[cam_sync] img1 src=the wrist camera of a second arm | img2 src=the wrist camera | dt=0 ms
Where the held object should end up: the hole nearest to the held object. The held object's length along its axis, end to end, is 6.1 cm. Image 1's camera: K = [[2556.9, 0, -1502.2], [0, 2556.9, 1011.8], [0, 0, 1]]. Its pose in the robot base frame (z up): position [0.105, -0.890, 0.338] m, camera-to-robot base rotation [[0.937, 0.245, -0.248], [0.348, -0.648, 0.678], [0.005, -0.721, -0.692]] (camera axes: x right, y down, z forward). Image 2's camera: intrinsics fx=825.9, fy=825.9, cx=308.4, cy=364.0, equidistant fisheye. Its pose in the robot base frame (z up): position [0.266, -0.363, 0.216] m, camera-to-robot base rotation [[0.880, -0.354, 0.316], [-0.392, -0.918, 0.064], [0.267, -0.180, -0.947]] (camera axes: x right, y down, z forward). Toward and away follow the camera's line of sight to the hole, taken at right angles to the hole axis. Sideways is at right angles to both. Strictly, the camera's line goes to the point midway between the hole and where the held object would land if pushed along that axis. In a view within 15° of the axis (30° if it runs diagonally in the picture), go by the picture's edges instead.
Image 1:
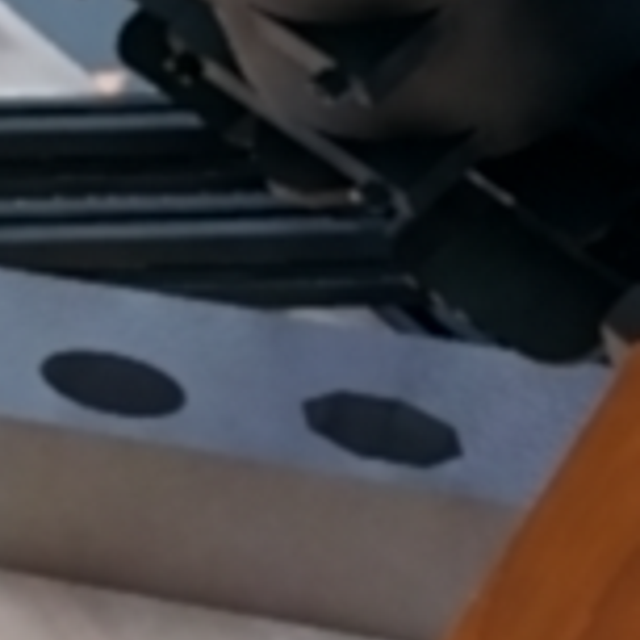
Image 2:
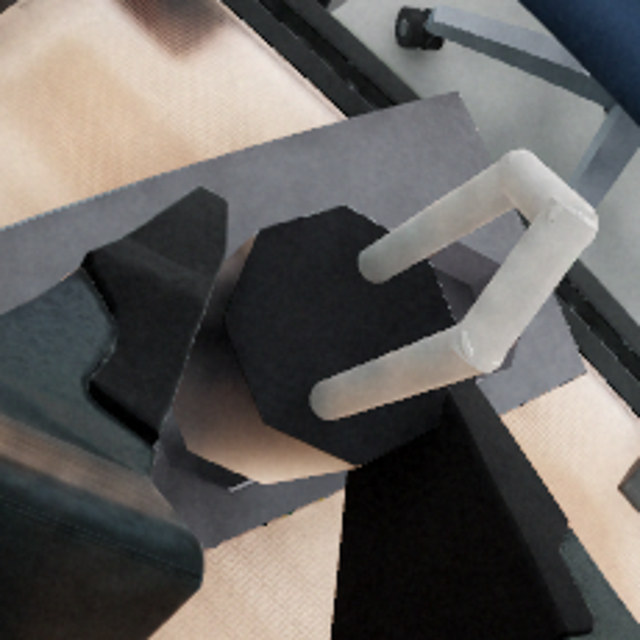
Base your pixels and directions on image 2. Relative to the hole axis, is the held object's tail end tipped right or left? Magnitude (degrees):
Right, 9 degrees
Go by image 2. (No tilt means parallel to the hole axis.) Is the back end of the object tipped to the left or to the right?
right
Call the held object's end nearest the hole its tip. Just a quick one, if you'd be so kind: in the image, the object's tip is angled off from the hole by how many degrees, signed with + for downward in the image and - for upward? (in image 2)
+2°
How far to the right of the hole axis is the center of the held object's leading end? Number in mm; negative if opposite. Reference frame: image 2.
-1.9
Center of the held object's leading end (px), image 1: (461, 268)
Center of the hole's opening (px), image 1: (381, 428)
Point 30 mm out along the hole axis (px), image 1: (465, 285)
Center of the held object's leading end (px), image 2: (260, 376)
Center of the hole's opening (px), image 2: (230, 405)
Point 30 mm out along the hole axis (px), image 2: (269, 376)
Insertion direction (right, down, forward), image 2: [-0.27, 0.18, 0.95]
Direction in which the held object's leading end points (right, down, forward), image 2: [-0.42, 0.20, 0.89]
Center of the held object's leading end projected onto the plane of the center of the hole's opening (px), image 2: (219, 409)
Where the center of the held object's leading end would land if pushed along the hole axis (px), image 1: (369, 426)
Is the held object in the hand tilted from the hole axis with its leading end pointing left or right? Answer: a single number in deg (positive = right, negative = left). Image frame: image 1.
-9
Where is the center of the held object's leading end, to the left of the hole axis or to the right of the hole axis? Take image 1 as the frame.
Left
